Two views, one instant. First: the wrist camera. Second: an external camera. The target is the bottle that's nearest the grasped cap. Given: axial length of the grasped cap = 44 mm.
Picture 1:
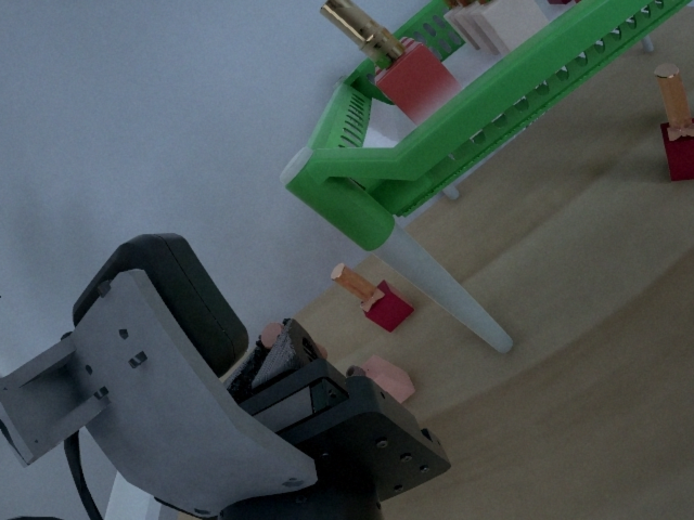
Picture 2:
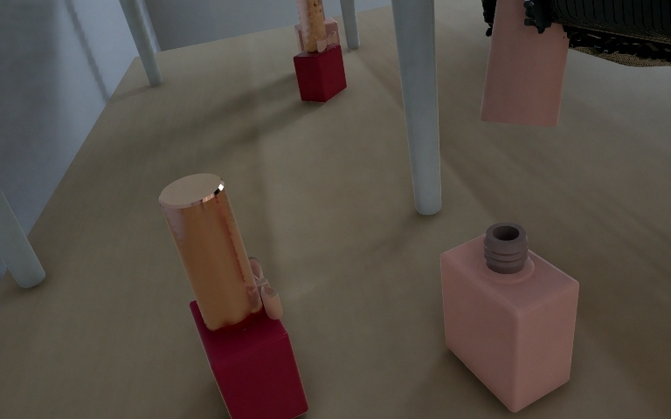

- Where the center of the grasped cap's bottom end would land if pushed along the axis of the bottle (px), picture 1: (350, 374)
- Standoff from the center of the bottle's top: 30.5 mm
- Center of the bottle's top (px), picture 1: (350, 371)
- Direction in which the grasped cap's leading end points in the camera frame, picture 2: [-0.07, 0.98, 0.20]
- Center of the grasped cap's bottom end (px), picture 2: (517, 123)
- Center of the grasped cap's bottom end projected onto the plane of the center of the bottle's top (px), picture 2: (514, 231)
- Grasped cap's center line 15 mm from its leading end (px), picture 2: (527, 56)
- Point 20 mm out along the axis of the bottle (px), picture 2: (506, 165)
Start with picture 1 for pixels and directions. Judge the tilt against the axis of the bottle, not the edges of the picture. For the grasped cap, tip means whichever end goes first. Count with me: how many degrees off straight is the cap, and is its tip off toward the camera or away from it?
24.0 degrees, away from the camera.
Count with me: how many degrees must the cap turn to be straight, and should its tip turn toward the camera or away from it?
24.0 degrees, toward the camera.
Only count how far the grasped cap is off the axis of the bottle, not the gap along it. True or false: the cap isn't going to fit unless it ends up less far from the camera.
False
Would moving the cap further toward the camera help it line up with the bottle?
No
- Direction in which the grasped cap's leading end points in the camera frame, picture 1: [0.46, 0.50, 0.73]
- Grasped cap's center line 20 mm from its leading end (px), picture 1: (297, 348)
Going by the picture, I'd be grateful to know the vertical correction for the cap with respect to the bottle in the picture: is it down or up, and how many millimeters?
Up, 2.0 mm
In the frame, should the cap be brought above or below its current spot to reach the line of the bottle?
Above
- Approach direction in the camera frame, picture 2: [0.16, 0.84, 0.52]
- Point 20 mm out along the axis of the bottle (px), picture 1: (328, 360)
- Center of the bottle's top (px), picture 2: (505, 233)
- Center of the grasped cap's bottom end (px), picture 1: (315, 357)
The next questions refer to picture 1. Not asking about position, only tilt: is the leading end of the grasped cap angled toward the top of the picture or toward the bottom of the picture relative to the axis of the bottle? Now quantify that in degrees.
Up, 0.8°
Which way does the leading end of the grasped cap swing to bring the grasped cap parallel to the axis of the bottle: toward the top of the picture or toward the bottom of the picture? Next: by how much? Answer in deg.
Down, 0.8°
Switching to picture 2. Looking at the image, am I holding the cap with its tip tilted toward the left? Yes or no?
Yes
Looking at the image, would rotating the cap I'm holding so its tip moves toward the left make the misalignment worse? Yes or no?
Yes
